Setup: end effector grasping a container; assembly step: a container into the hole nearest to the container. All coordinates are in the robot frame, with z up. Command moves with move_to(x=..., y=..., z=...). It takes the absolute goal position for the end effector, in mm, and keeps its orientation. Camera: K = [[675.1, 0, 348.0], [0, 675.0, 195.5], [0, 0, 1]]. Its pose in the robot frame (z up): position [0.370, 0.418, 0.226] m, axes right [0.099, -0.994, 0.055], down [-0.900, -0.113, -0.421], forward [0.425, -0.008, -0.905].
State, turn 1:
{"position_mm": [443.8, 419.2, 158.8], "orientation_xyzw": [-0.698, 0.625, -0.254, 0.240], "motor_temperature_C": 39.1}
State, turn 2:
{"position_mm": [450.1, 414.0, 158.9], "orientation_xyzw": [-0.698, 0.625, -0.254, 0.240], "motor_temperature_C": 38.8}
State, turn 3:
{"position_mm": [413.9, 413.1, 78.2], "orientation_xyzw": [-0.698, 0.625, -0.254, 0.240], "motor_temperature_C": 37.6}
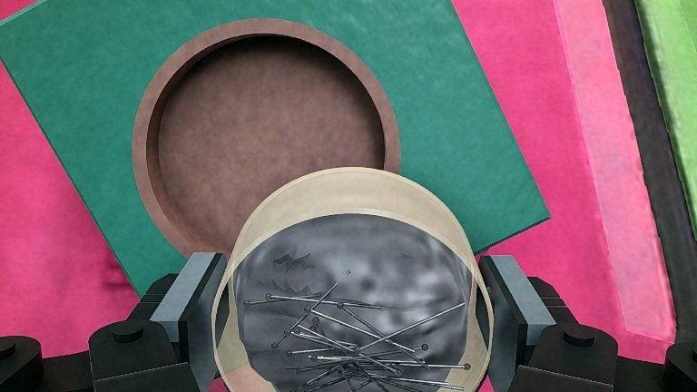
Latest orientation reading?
[-0.698, 0.625, -0.254, 0.240]
